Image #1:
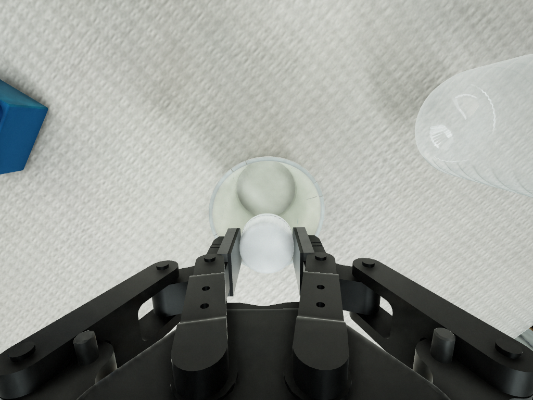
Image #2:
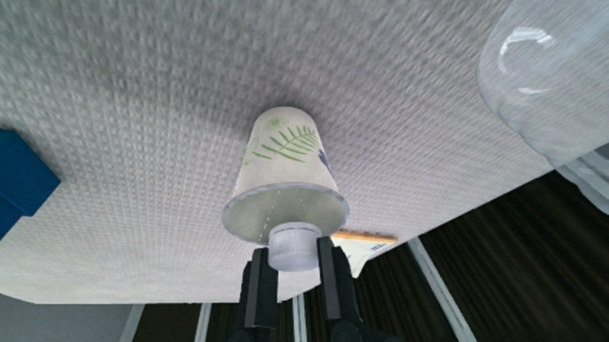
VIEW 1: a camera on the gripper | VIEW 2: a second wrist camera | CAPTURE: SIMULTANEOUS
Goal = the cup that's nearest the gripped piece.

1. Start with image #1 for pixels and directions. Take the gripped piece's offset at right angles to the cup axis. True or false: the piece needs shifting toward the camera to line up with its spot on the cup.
True

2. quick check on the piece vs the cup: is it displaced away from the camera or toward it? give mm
away from the camera, 13.5 mm

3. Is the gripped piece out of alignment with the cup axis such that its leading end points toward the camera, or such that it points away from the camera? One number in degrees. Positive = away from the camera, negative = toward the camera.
2
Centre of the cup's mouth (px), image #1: (268, 216)
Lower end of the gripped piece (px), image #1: (267, 237)
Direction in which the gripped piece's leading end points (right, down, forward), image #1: [0.02, -0.23, 0.97]
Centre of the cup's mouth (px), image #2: (289, 223)
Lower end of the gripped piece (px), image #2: (295, 234)
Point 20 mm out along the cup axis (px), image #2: (290, 259)
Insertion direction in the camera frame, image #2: [-0.08, -0.76, 0.64]
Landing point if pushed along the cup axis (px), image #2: (295, 232)
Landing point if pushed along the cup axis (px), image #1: (267, 237)

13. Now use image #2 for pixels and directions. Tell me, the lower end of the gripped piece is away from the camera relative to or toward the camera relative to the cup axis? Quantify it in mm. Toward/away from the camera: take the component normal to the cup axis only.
Away, 13.0 mm

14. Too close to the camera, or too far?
Too far.
